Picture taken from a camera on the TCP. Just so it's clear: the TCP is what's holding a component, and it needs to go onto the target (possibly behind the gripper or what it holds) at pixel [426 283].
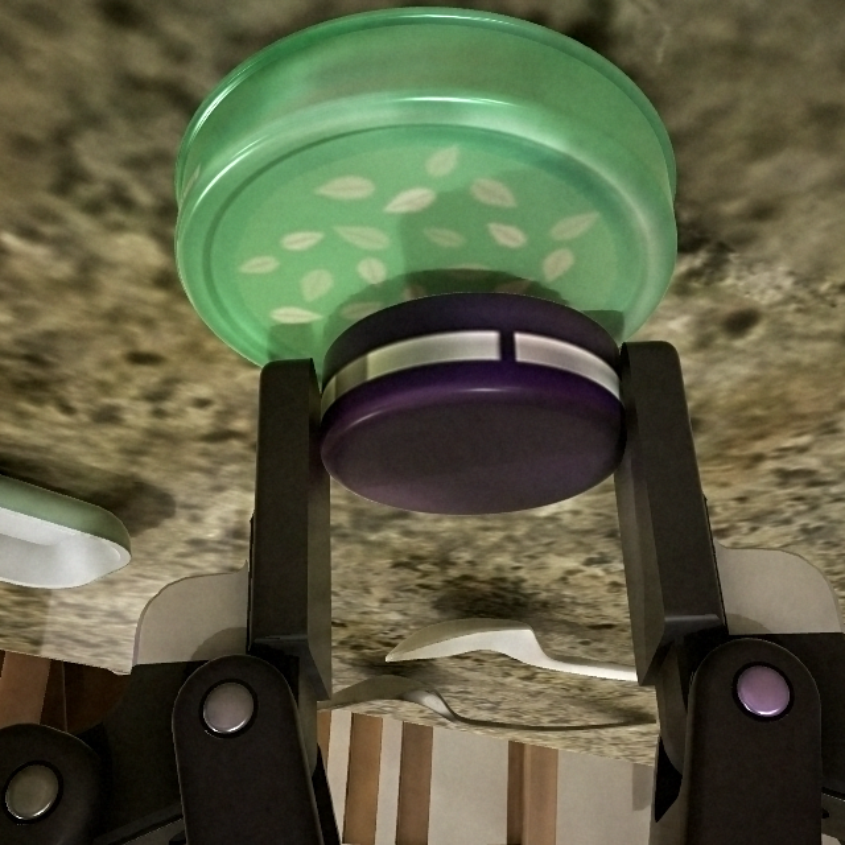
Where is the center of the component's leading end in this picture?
(470, 370)
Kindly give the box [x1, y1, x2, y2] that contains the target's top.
[176, 95, 678, 403]
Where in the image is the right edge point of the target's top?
(675, 277)
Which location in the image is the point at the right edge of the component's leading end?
(618, 367)
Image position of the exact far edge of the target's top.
(432, 405)
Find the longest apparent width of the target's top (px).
503
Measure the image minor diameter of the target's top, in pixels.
309
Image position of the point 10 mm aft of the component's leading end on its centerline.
(472, 438)
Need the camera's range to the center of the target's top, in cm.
13.8 cm
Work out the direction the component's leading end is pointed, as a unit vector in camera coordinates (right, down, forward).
[-0.01, -0.90, 0.43]
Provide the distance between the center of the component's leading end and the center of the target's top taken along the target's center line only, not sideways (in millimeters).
12.8
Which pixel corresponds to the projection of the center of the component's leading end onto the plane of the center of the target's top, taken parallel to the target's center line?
(468, 292)
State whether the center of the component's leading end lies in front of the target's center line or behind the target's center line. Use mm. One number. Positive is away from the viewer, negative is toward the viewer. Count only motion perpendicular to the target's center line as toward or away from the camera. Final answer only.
2.5
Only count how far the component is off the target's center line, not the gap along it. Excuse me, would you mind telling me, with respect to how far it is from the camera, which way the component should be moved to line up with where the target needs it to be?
Nearer the camera
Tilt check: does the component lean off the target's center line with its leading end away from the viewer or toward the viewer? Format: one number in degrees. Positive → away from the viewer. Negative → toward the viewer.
-3
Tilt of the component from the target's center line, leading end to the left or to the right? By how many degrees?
0°
